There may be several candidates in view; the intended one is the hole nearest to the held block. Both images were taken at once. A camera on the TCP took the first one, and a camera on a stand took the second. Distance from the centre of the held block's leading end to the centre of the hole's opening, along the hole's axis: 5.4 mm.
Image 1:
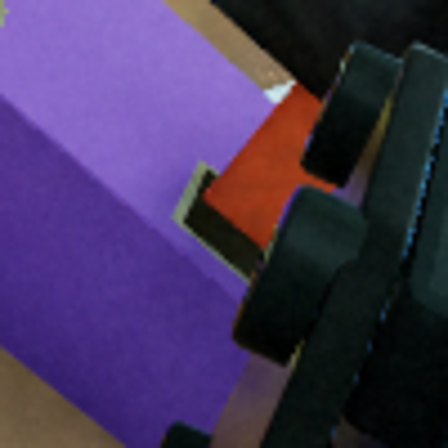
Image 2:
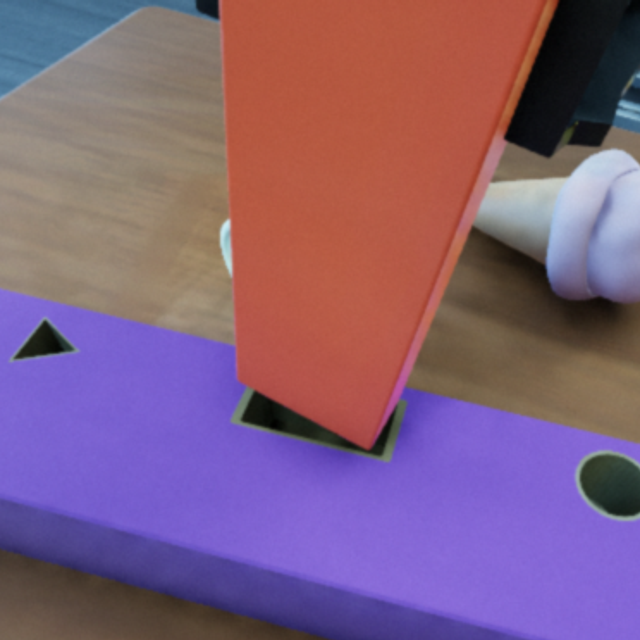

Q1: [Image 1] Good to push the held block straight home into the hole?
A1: No. Swing the held block's back end 9° down in the image, pivoting on its leading end. Turn it 11° counterclockwise, as seen from its back end. Then guide it straight in.

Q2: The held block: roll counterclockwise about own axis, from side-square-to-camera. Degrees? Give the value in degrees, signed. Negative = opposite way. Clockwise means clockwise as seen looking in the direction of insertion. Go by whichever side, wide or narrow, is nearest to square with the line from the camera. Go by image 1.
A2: 3
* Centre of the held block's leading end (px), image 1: (291, 239)
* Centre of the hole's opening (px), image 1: (266, 255)
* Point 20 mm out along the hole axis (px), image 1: (357, 184)
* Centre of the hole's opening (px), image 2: (321, 411)
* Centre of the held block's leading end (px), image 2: (319, 392)
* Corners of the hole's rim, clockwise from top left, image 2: (264, 369), (398, 402), (382, 457), (239, 421)
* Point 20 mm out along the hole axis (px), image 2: (317, 336)
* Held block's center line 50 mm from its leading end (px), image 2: (368, 124)
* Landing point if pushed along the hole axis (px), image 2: (320, 409)
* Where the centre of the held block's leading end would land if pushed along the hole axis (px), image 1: (267, 258)
